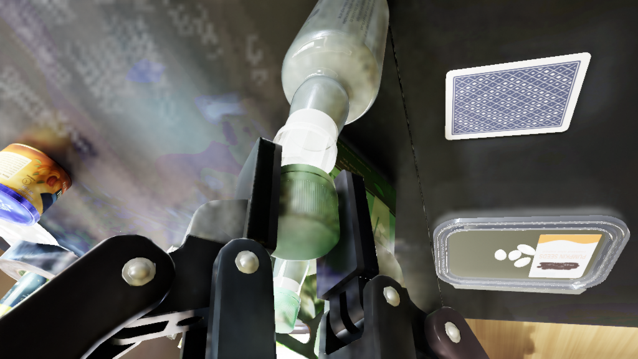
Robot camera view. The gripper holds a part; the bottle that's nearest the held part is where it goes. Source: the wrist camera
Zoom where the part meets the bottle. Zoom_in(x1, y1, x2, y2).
zoom_in(220, 110, 380, 270)
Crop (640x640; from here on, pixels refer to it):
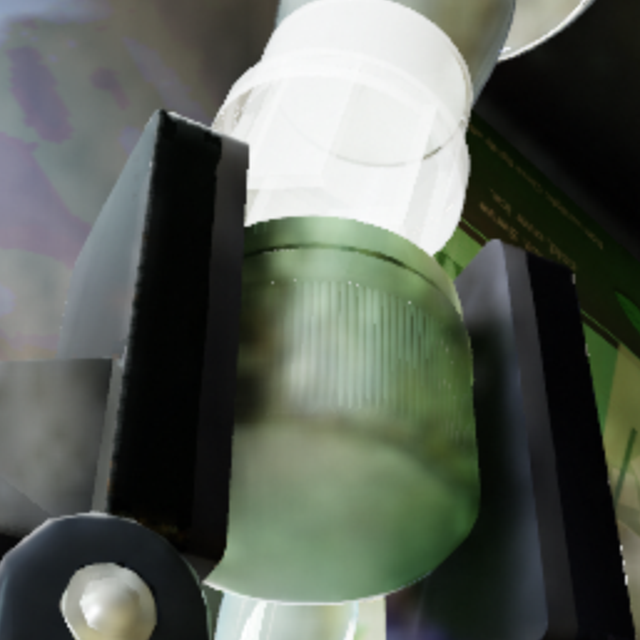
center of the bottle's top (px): (305, 261)
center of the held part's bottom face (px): (314, 322)
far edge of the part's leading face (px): (283, 413)
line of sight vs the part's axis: 47 deg
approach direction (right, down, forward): [0.20, -0.70, 0.69]
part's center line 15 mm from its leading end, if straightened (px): (266, 464)
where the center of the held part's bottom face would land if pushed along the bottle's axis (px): (328, 280)
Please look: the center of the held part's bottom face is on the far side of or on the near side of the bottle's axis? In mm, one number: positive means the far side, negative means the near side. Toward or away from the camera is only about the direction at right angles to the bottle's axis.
1
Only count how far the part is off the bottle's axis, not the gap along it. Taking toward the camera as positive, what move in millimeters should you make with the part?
1 mm
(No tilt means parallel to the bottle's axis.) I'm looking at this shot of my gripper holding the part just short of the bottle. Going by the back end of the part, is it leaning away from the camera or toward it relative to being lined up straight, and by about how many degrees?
Toward the camera, 4°
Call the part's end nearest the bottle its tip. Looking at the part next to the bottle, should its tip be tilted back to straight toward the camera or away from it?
Its tip should be tilted back toward the camera.
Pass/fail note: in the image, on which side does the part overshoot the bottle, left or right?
Right
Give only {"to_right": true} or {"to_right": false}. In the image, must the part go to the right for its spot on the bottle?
{"to_right": false}
